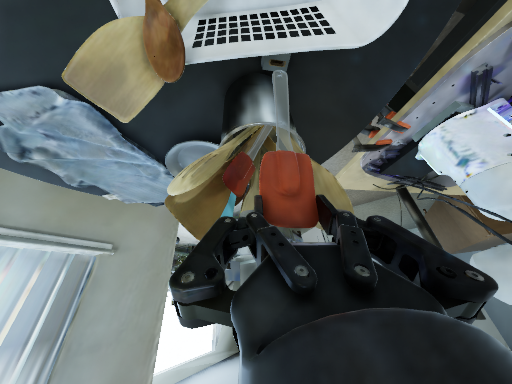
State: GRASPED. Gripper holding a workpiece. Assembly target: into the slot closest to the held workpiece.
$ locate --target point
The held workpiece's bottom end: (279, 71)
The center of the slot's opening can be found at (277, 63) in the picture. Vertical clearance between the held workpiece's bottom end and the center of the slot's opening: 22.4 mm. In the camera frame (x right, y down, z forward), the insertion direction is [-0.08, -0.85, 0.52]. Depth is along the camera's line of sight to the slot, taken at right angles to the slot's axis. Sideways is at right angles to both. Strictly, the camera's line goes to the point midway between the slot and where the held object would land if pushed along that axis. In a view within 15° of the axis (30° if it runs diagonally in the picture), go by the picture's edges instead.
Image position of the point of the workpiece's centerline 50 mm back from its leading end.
(280, 90)
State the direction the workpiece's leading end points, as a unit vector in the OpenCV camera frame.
[0.02, -0.89, 0.46]
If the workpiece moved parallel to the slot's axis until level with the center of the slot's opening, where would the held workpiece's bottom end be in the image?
(277, 64)
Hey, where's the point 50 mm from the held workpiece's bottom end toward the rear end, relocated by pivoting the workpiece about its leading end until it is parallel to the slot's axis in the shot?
(284, 87)
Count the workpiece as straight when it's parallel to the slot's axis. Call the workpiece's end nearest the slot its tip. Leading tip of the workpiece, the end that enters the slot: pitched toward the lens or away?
Toward the lens
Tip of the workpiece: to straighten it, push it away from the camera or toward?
Away
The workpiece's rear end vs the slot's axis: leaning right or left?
left
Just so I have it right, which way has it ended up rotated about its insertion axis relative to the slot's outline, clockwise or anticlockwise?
Anticlockwise
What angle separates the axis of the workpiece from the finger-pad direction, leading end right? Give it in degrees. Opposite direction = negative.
1
